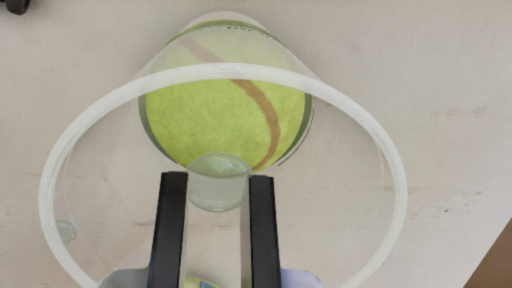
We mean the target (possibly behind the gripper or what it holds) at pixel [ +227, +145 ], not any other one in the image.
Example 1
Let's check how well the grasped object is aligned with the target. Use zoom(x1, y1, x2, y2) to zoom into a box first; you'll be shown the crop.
zoom(130, 80, 300, 250)
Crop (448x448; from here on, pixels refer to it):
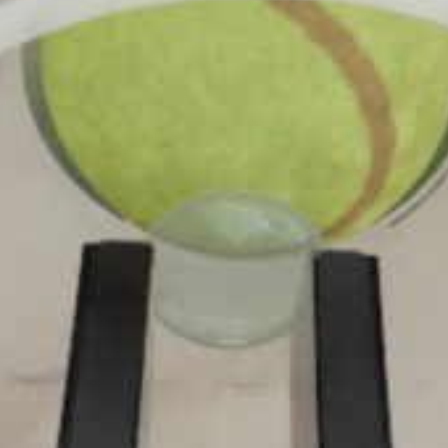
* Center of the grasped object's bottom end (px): [233, 255]
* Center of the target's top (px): [257, 173]
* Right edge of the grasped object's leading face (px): [322, 253]
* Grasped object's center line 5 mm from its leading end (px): [233, 284]
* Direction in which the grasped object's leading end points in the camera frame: [-0.08, -0.57, 0.82]
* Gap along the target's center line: 22 mm
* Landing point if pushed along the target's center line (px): [233, 144]
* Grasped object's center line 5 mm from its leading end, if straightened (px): [233, 285]
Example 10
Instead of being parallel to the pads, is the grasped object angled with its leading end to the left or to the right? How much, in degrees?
0°
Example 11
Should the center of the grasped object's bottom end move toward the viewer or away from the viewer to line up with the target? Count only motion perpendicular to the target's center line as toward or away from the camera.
Away
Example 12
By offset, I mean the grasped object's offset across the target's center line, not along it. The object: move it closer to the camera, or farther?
Farther
